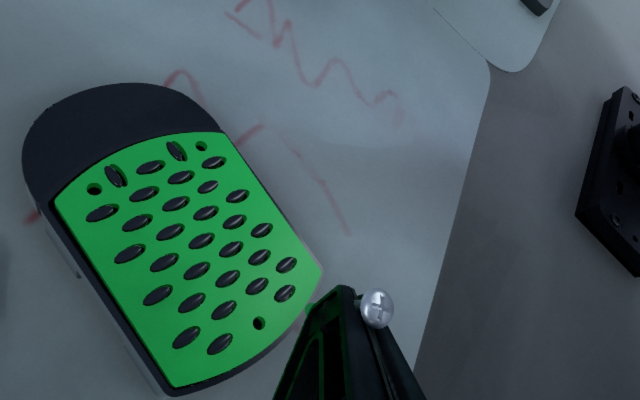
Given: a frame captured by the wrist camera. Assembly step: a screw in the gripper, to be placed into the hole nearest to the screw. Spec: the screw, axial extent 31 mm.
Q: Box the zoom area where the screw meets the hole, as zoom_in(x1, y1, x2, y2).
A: zoom_in(210, 230, 370, 390)
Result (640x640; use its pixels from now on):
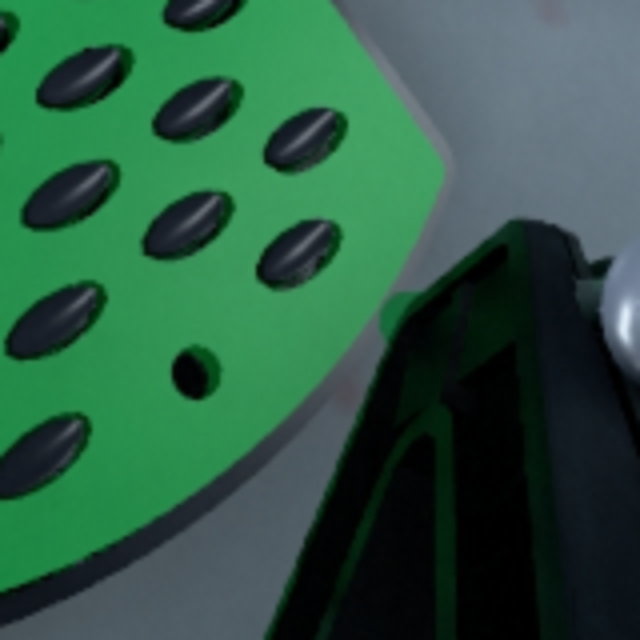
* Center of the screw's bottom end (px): [405, 321]
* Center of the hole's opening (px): [196, 372]
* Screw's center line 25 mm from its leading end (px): [618, 314]
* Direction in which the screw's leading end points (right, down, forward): [-0.46, 0.24, 0.85]
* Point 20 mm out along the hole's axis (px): [291, 325]
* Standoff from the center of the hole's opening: 33 mm
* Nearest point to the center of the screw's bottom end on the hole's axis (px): [366, 287]
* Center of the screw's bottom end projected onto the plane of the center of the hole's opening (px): [227, 399]
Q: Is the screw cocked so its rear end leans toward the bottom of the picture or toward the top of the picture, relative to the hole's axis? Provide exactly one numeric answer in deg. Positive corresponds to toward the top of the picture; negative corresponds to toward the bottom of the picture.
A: -9
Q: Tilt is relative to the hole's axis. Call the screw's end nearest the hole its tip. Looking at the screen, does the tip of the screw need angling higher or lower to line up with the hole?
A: Lower
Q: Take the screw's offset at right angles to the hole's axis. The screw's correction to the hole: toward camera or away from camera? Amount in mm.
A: Toward camera, 2 mm.
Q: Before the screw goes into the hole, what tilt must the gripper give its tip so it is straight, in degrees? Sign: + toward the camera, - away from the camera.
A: +4°
